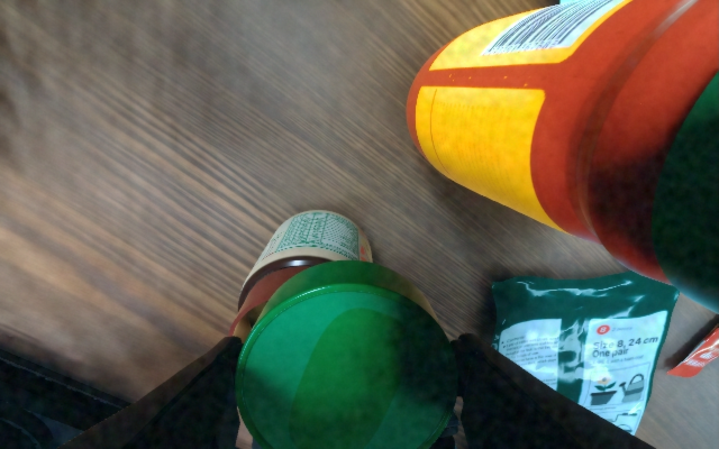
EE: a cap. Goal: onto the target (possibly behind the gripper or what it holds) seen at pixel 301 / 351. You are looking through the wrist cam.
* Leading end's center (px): (348, 348)
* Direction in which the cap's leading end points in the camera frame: [-0.03, -0.18, 0.98]
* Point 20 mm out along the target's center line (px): (291, 396)
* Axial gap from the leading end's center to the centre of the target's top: 10.5 mm
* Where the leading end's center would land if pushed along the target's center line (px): (348, 327)
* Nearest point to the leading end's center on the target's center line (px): (296, 373)

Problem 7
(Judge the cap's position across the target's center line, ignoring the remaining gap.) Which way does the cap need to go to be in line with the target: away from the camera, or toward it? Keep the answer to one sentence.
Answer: It needs to go away from the camera.

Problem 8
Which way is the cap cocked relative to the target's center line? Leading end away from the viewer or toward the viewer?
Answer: Away

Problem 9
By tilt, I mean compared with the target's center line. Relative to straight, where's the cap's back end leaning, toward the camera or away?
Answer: It's leaning toward the camera.

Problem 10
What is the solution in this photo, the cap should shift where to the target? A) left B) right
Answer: A
